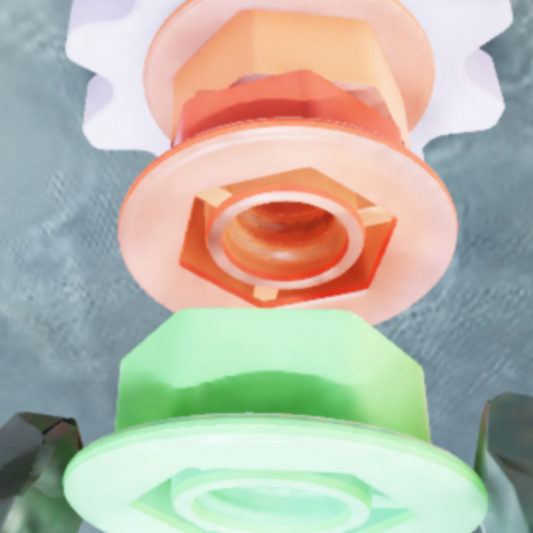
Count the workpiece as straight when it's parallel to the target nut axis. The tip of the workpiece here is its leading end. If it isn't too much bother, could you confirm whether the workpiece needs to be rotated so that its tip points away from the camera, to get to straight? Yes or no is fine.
Yes
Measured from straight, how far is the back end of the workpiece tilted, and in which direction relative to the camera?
10°, away from the camera
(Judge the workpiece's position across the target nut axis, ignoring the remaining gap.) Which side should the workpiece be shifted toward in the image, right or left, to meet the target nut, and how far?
Right, 2.1 mm
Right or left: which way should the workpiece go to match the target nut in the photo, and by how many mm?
Right, 2.1 mm
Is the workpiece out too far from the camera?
No
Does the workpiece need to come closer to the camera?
No.
